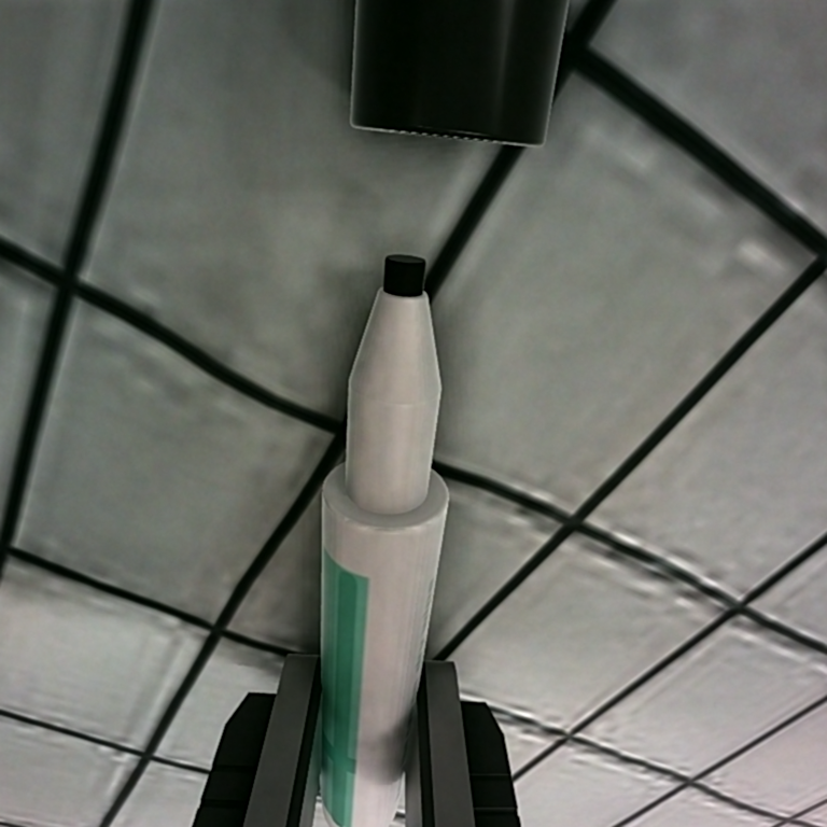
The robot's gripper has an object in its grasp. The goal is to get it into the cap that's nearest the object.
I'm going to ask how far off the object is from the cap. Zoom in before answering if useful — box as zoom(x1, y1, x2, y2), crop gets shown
zoom(200, 70, 710, 580)
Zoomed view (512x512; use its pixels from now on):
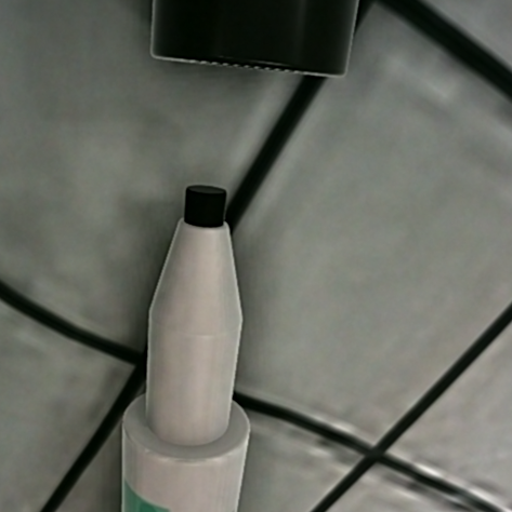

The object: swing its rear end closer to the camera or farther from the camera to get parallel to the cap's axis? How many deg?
0.9° farther

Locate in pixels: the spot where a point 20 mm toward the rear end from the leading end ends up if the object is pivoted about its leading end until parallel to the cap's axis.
[192, 366]

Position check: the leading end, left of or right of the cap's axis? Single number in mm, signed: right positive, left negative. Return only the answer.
-3

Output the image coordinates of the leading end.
[206, 189]

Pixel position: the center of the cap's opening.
[247, 67]

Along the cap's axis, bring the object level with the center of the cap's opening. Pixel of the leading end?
[216, 64]

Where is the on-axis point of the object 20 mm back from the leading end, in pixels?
[191, 368]

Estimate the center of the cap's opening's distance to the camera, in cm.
4.7 cm

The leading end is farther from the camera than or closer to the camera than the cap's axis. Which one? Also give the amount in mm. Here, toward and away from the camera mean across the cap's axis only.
Hard to tell from this view: somewhere between 3 mm closer and 10 mm farther. A closer look or another angle would help.

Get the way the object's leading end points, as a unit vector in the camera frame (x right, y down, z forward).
[0.09, -0.88, -0.47]

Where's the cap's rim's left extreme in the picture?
[185, 61]
